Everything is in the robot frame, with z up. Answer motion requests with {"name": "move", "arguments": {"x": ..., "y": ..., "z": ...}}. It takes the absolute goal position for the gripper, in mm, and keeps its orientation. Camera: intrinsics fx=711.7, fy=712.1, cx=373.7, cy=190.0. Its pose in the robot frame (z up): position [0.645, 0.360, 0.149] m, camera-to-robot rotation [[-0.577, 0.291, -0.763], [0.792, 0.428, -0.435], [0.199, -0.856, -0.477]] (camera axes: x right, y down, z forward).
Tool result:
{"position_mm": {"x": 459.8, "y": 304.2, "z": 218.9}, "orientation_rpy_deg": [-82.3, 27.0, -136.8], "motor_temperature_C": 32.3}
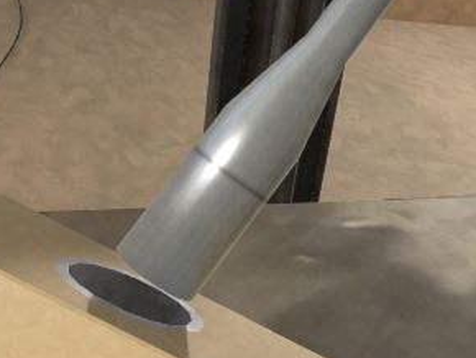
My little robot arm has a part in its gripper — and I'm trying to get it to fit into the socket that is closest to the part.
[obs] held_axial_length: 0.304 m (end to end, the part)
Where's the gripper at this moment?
{"x": 459.8, "y": 304.2, "z": 218.9}
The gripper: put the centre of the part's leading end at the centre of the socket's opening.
{"name": "move", "arguments": {"x": 464.5, "y": 304.6, "z": 217.7}}
